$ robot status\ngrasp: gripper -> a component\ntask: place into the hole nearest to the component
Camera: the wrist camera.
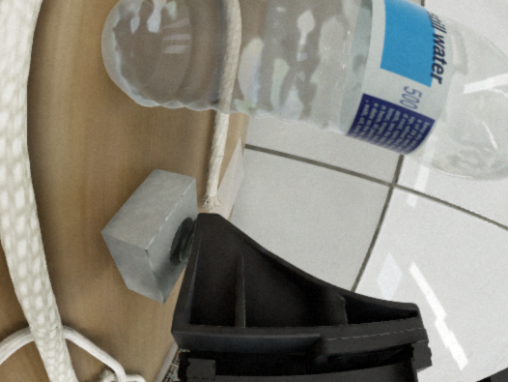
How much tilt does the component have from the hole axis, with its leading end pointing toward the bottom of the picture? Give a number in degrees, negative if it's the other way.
-7

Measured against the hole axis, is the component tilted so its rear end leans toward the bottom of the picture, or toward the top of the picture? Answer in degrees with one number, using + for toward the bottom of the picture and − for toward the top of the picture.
7

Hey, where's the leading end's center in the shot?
(192, 237)

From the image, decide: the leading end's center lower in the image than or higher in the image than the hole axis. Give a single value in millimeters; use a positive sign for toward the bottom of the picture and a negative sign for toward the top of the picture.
-4.5

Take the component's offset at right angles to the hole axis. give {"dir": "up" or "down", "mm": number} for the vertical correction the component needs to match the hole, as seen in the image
{"dir": "down", "mm": 4.5}

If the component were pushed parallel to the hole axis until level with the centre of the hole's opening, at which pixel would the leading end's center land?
(185, 235)

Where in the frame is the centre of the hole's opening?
(182, 242)

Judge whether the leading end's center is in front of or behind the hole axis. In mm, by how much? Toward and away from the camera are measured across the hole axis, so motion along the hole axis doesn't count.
Behind, 1.7 mm

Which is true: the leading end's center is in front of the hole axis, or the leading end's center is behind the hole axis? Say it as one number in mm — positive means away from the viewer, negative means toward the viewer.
1.7

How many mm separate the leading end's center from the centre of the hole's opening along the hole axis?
4.6 mm

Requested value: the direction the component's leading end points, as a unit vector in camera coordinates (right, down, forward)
[-0.89, -0.38, 0.26]

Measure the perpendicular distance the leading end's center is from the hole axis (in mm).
4.8 mm
